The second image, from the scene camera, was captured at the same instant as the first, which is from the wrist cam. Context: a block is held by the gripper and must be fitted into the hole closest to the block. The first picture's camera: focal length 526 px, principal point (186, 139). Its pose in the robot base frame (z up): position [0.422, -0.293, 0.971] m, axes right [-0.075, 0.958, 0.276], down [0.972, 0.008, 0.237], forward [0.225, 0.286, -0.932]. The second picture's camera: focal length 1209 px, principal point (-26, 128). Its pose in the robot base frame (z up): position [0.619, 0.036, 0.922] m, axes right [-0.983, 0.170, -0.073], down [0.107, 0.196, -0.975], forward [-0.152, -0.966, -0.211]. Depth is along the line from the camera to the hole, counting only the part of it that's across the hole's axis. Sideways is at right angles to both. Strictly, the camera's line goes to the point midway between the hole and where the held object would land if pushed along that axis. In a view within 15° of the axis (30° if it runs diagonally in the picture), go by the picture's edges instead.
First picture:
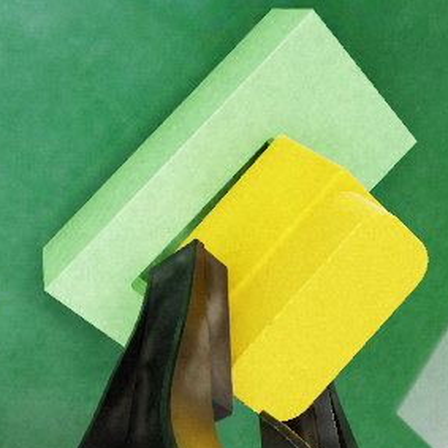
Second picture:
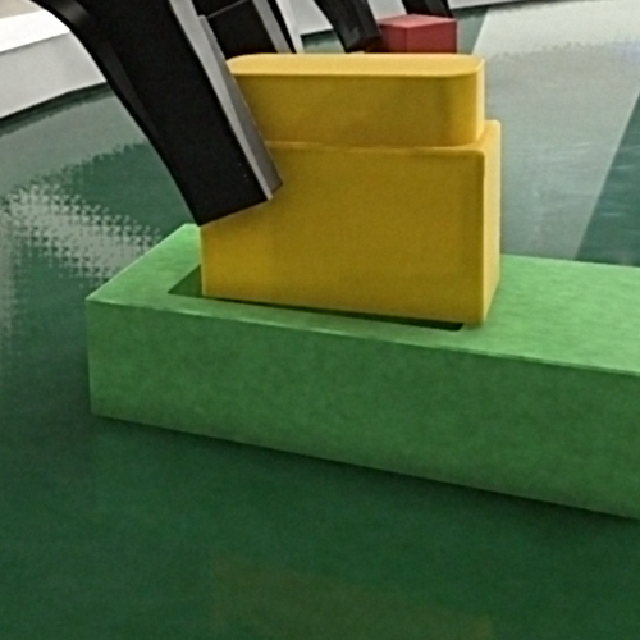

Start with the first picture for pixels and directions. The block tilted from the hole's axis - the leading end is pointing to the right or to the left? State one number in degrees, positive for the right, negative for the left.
+1
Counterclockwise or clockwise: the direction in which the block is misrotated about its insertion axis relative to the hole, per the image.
counterclockwise
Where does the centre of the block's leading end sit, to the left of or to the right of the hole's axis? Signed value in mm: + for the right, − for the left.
+6
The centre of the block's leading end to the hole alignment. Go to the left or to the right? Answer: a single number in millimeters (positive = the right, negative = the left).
-6
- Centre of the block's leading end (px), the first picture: (247, 230)
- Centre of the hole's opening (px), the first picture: (235, 242)
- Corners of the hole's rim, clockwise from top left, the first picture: (271, 135), (333, 201), (201, 341), (128, 285)
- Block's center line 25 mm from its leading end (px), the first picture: (279, 264)
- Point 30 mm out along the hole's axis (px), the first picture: (272, 285)
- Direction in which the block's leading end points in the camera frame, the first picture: [-0.27, -0.25, 0.93]
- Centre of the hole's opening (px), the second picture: (324, 286)
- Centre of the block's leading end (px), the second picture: (349, 287)
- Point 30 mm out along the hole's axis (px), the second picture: (323, 166)
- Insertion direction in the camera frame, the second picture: [0.07, 0.97, 0.21]
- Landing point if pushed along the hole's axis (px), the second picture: (349, 289)
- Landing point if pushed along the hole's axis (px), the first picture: (247, 229)
